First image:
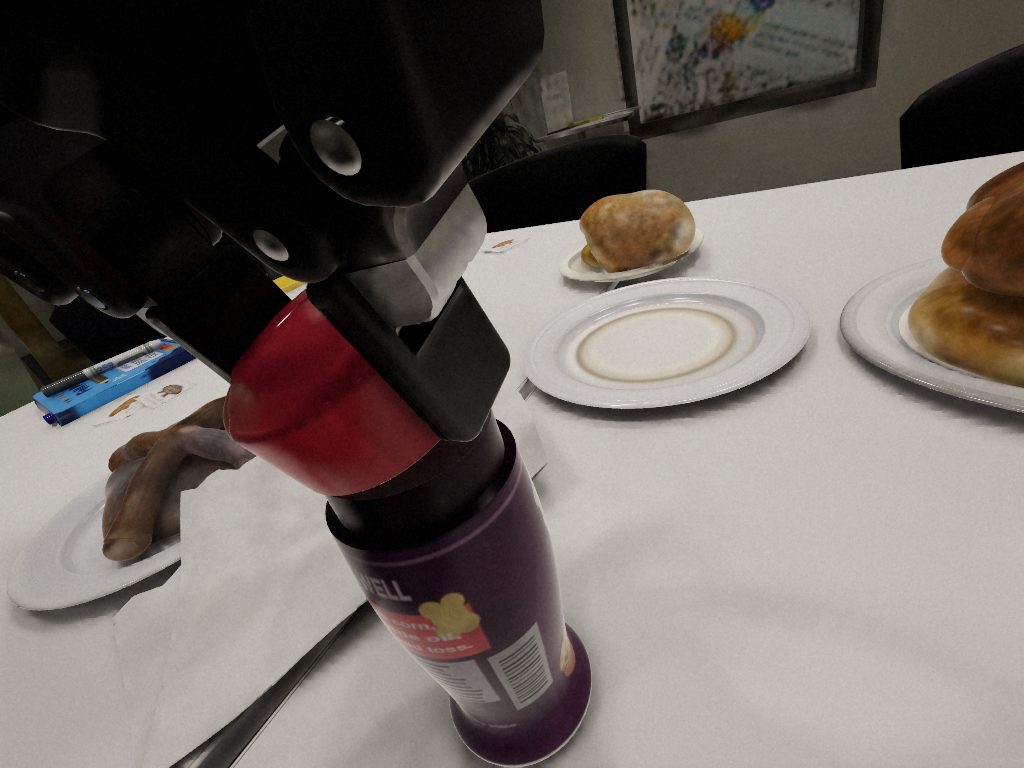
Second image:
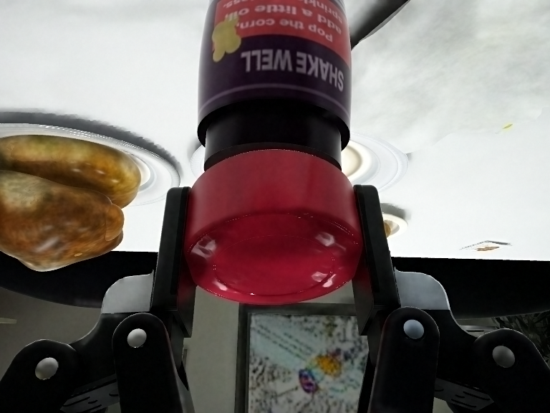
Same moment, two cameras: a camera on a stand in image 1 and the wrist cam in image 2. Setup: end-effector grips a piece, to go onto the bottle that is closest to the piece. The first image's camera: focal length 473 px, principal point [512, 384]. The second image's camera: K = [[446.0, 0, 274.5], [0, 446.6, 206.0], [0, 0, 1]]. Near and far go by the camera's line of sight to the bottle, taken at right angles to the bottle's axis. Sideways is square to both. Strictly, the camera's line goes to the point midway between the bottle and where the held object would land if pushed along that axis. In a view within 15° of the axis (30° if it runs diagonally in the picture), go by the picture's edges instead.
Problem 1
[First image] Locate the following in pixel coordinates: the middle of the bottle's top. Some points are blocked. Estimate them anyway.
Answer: [403, 433]
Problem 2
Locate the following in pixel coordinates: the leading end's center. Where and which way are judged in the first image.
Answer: [385, 392]
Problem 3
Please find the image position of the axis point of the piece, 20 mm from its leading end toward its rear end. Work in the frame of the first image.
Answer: [320, 330]
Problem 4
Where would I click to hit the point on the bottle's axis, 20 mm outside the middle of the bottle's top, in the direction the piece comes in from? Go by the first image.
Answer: [368, 357]
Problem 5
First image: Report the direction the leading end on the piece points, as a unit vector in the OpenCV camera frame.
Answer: [0.45, 0.61, 0.65]
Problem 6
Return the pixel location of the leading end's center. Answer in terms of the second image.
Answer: [271, 207]
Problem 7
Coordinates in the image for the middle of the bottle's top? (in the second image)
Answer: [272, 173]
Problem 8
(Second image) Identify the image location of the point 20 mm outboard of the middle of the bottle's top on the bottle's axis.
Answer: [271, 236]
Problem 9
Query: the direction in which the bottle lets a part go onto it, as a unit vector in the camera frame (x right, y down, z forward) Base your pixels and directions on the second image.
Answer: [0.02, -0.95, 0.31]
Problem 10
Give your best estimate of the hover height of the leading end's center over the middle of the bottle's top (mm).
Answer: 11 mm
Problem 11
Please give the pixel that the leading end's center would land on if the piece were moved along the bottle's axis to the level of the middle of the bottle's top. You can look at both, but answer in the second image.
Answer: [272, 173]
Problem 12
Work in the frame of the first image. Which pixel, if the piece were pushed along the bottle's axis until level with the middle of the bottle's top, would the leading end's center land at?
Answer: [404, 432]
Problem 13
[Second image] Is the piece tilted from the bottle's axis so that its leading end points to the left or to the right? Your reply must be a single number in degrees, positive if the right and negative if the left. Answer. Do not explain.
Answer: -3
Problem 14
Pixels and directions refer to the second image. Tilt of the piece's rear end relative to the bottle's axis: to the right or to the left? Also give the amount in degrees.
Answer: right, 3°
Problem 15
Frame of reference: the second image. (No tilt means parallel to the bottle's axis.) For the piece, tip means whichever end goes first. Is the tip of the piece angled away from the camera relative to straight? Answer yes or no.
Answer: yes
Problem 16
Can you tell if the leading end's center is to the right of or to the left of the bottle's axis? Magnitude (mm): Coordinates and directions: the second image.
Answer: 0 mm
